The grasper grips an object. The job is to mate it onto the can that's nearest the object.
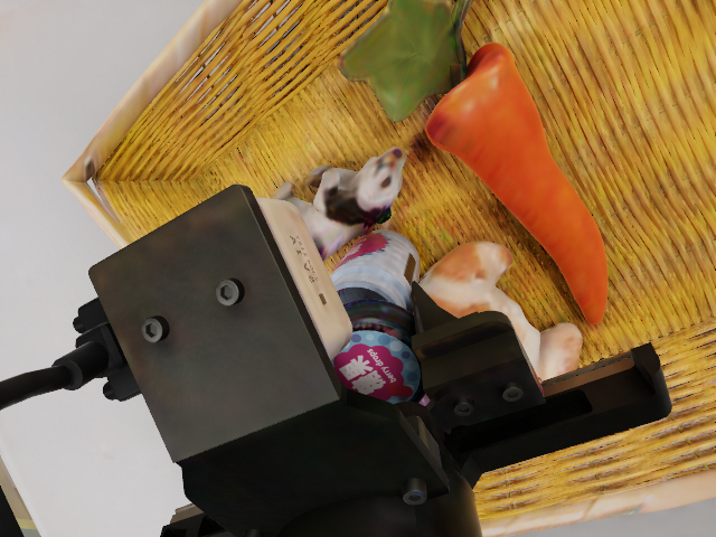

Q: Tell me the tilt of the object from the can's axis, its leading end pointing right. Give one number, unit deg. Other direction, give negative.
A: -6
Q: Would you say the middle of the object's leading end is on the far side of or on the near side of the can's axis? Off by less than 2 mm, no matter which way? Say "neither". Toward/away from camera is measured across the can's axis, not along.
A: far side
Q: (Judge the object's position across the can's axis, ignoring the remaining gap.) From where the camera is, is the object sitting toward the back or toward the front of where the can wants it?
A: back
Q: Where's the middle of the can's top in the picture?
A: [358, 324]
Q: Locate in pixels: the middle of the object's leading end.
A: [372, 349]
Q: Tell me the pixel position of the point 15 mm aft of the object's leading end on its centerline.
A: [369, 370]
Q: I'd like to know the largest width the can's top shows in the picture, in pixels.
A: 92 px
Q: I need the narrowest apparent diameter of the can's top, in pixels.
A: 79 px
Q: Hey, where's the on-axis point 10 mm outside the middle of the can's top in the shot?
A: [353, 336]
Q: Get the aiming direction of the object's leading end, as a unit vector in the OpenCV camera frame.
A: [0.09, -0.39, 0.92]
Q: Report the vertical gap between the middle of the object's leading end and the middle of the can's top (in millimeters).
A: 4.6 mm
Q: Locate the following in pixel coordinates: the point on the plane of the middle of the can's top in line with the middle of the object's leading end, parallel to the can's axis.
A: [373, 344]
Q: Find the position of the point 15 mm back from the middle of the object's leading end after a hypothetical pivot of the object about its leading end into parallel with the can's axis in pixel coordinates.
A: [365, 369]
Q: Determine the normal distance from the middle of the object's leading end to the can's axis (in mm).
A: 11.2 mm
